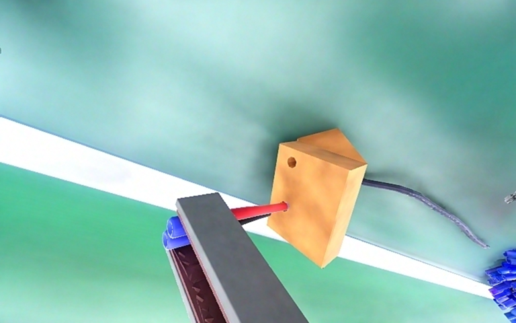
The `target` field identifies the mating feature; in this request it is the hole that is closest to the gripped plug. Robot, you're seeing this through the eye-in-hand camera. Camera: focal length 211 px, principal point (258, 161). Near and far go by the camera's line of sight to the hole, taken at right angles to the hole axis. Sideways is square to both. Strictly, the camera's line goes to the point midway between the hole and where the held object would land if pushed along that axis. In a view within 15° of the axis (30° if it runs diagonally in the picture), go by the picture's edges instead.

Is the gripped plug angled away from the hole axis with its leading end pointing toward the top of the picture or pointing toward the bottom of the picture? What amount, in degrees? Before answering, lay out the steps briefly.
Leading end at (287, 205)
50 mm back along its center line: (224, 220)
If it were straight, that would be at (225, 233)
The difference has a component of 12.2 px toward the top of the picture
At about 1.99 px/mm, that's 12.2 / 1.99 = 6.1 mm
Its tail end leans asin(6.1 / 50) = 7° that way, so its leading end points toward the bottom of the picture
Answer: down, 7°

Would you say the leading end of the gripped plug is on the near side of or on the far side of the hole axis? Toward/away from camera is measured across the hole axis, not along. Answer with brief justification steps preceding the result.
Leading end at (287, 205), hole at (283, 206)
Gap along the axis ≈ 1.6 mm
Pushed straight in, it lands at (289, 204)
Its miss has a component of 5.9 px to the near side
Scale that way ≈ 1.02 px/mm
Offset = 5.9 / 1.02 = 5.8 mm
Answer: near side

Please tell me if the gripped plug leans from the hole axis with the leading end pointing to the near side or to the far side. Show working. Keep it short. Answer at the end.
Leading end at (287, 205)
50 mm back along its center line: (224, 220)
If it were straight, that would be at (225, 233)
The difference has a component of 3.2 px to the near side
At about 0.93 px/mm, that's 3.2 / 0.93 = 3.4 mm
Its tail end leans asin(3.4 / 50) = 4° that way, so its leading end points to the far side
Answer: far side
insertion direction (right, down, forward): [0.74, -0.15, 0.65]
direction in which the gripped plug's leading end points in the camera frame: [0.75, -0.01, 0.67]
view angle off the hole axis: 46°
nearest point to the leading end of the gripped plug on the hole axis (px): (282, 207)
